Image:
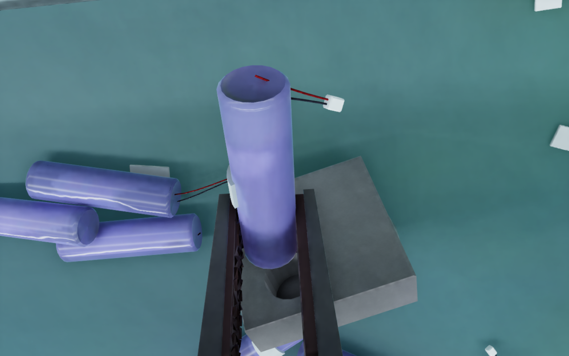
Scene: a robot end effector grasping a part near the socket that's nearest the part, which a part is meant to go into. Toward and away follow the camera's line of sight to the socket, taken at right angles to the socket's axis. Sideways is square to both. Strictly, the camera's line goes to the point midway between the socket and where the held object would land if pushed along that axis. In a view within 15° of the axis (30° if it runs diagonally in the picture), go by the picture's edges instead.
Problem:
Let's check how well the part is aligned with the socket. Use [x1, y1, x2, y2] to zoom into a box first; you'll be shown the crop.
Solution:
[140, 56, 440, 356]
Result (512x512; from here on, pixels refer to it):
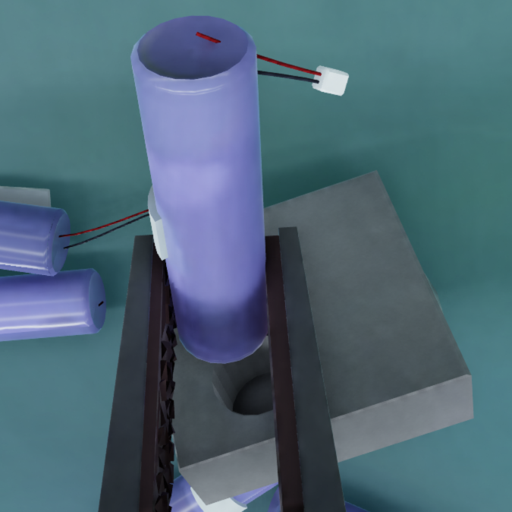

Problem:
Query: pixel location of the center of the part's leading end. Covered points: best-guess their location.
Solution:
(223, 328)

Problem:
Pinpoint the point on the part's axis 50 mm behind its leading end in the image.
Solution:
(203, 136)

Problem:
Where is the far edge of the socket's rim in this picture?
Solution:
(237, 340)

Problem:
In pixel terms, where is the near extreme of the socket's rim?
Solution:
(272, 410)

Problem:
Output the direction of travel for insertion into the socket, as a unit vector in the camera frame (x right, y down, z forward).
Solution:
[0.23, 0.60, 0.77]

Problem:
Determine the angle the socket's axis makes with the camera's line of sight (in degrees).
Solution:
29.5°

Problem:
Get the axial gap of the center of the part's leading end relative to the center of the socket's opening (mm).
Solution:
18 mm

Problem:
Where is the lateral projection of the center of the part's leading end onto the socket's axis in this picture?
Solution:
(234, 333)

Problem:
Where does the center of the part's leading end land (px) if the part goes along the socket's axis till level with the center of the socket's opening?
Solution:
(243, 368)

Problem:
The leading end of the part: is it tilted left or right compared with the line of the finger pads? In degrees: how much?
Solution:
right, 0.2°

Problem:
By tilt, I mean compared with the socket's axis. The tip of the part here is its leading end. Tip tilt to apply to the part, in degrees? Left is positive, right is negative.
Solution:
-12.4°

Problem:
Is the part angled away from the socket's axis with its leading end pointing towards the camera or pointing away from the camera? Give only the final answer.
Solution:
towards

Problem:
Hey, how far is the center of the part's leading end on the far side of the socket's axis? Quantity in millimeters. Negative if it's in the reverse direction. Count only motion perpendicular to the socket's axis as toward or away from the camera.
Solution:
+2
